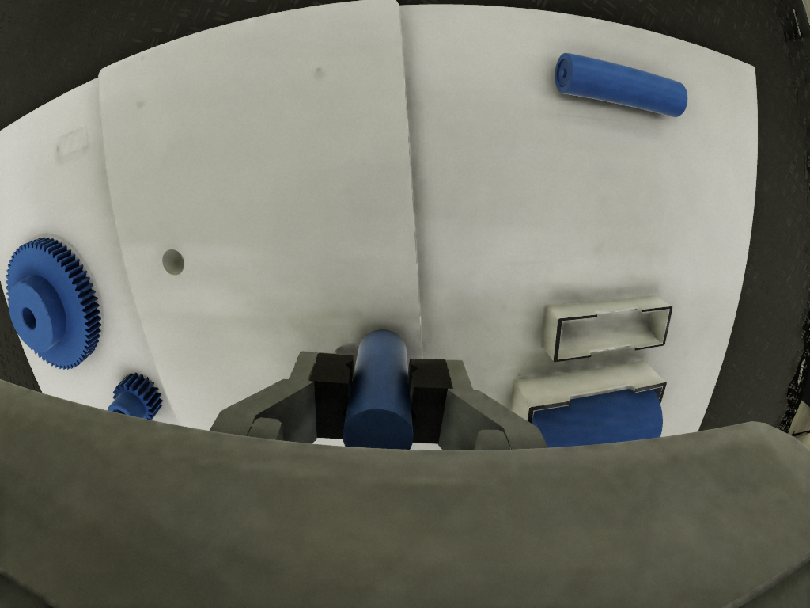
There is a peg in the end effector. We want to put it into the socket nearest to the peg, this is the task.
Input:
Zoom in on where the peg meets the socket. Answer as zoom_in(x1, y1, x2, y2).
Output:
zoom_in(290, 250, 530, 490)
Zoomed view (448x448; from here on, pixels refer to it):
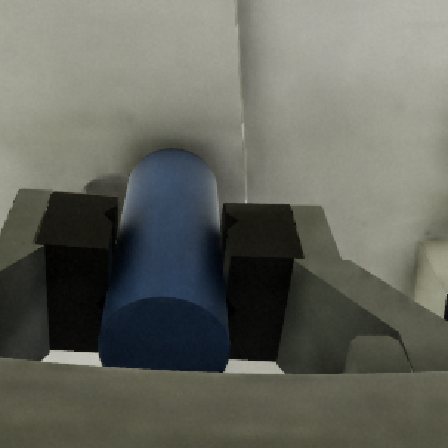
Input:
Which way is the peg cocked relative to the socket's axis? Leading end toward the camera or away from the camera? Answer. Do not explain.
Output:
away
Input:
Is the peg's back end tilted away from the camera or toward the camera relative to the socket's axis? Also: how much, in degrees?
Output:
4° toward
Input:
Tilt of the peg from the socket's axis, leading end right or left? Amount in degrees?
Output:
1° right
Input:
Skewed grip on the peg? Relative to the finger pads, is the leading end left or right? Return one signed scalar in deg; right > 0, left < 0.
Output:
1
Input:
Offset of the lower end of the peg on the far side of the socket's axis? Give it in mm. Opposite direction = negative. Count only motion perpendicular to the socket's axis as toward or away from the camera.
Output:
-7.3
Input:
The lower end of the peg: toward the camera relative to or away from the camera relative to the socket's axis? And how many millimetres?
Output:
7.3 mm toward
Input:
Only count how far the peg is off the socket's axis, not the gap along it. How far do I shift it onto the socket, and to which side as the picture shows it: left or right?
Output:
9.3 mm to the left
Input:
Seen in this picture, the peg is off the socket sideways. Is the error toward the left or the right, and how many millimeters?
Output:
Toward the right, 9.3 mm
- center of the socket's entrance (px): (119, 214)
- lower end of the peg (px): (172, 188)
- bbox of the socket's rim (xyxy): [74, 174, 164, 251]
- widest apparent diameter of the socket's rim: 90 px
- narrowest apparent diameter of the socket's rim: 76 px
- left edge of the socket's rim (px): (74, 210)
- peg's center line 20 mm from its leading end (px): (169, 241)
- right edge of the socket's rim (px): (164, 218)
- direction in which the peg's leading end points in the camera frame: [-0.03, -0.30, 0.95]
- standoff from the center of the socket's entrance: 1.5 mm
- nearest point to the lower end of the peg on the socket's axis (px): (118, 218)
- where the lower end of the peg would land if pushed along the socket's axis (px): (172, 184)
